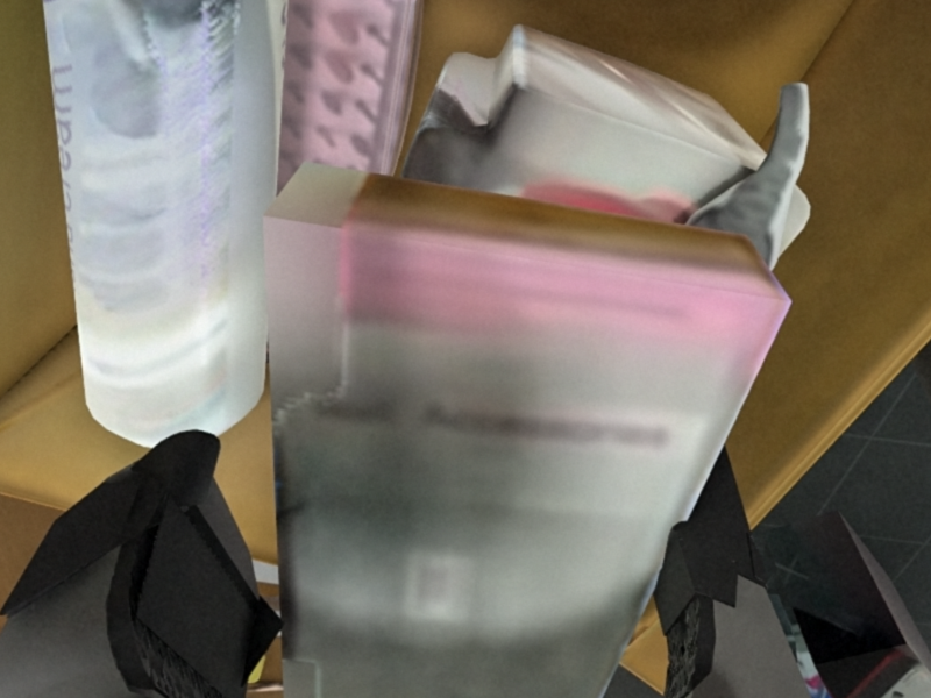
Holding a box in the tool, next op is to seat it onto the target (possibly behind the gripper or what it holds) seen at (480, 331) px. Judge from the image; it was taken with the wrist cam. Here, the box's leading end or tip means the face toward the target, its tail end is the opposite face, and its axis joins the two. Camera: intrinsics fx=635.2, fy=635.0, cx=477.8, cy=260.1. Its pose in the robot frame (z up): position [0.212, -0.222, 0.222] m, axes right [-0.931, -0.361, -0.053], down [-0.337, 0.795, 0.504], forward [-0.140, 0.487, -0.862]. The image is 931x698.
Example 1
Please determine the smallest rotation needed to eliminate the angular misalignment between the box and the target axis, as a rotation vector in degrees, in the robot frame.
[0, 0, 0]
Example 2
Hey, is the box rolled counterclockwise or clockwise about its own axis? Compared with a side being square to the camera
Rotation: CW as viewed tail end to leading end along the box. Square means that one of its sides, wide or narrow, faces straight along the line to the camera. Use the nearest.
clockwise
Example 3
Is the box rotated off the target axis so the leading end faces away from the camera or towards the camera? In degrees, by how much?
0°
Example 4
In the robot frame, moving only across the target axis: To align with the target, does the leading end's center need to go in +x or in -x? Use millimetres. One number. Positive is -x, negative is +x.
-1.7
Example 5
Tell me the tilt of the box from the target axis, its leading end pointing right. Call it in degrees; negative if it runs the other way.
0
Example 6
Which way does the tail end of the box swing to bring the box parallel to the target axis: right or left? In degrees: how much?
0°
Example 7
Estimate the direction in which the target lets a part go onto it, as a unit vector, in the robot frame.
[0.00, 0.00, -1.00]
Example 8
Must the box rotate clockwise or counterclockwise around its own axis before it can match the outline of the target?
clockwise
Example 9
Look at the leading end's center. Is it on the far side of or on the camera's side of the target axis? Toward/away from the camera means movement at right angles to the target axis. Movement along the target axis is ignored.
far side
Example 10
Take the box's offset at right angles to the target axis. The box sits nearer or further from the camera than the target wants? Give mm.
Further, 3.9 mm.
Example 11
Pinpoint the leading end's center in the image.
[469, 492]
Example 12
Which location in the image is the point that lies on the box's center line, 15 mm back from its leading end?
[465, 556]
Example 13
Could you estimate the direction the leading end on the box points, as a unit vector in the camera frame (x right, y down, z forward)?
[0.04, -0.51, 0.86]
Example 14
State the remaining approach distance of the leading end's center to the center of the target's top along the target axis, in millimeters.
51.9 mm
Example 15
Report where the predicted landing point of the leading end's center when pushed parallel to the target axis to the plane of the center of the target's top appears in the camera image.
[481, 342]
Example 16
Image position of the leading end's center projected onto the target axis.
[468, 479]
